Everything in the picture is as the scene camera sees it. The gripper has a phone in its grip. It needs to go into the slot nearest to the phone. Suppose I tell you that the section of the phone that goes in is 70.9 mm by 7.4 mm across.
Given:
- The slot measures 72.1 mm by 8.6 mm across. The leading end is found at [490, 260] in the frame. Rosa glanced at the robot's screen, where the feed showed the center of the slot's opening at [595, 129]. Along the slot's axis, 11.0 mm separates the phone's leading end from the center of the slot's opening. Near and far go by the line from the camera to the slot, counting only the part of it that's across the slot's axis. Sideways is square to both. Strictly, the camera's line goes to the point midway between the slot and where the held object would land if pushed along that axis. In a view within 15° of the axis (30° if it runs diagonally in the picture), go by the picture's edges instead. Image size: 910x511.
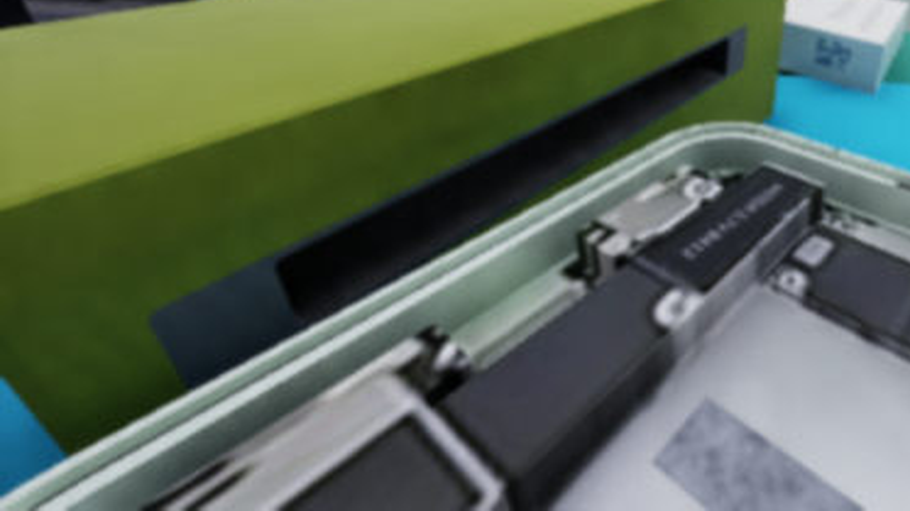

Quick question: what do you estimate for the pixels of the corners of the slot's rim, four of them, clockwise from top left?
[272, 262], [729, 37], [726, 74], [301, 331]

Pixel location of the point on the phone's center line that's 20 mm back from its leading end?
[628, 361]

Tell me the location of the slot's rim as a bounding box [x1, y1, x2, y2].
[272, 37, 729, 331]

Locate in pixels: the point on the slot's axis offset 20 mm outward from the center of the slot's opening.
[705, 178]

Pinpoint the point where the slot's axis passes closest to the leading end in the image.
[653, 154]

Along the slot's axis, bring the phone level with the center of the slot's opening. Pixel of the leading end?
[422, 217]

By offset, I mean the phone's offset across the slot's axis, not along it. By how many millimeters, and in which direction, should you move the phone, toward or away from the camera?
16.0 mm away from the camera

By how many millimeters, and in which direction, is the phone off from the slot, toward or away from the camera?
16.0 mm toward the camera

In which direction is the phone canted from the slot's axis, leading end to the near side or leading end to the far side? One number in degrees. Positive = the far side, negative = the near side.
8

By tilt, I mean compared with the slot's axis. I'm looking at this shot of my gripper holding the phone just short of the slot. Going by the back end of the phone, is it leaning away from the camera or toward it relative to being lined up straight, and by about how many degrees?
Toward the camera, 8°

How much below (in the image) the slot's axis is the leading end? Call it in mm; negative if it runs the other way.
18.3

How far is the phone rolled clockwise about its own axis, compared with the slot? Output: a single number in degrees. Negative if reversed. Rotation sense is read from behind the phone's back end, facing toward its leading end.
1
